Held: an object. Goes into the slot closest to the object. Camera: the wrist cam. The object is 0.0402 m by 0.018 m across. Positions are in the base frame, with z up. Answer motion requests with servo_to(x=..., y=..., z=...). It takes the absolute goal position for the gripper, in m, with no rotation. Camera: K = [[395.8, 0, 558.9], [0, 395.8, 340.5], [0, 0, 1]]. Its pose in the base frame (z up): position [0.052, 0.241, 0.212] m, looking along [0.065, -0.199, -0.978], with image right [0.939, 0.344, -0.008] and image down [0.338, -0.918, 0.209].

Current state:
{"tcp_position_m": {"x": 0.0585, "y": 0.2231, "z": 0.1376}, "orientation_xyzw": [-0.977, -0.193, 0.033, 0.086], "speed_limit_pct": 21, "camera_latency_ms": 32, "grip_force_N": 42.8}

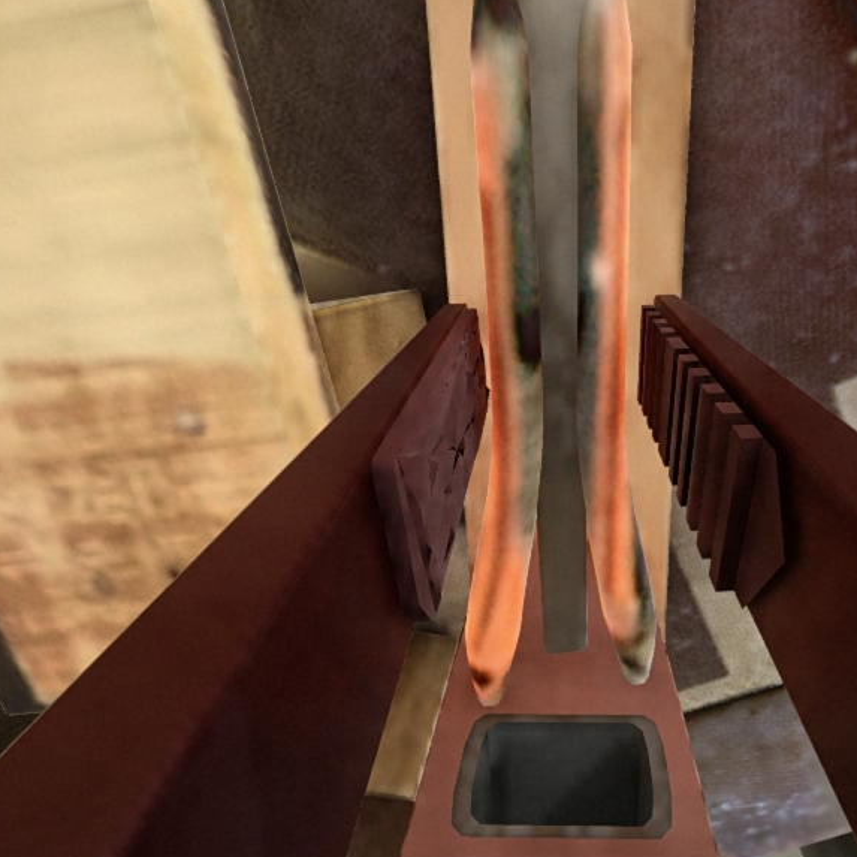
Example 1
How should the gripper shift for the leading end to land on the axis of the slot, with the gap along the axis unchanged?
servo_to(x=0.0584, y=0.2231, z=0.1416)
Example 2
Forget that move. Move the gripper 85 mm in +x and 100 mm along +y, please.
servo_to(x=0.1435, y=0.3231, z=0.1376)
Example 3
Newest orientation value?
[-0.977, -0.193, 0.033, 0.086]
